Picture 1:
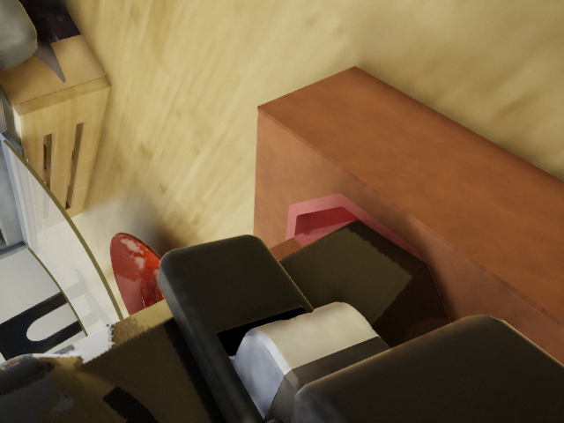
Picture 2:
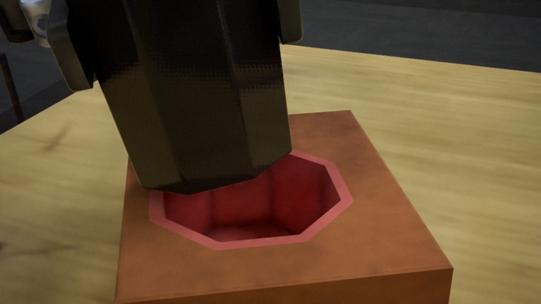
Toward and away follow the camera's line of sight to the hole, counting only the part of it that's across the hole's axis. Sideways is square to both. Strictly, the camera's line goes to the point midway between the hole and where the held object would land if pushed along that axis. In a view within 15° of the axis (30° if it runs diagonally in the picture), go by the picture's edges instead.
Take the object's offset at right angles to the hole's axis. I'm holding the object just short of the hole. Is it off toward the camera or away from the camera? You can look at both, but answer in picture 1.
It's off toward the camera.
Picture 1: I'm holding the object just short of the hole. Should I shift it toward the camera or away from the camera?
I should shift it away from the camera.
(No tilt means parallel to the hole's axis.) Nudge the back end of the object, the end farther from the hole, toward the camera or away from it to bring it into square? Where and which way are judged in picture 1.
Away from it
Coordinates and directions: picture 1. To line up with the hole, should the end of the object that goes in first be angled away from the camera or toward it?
toward
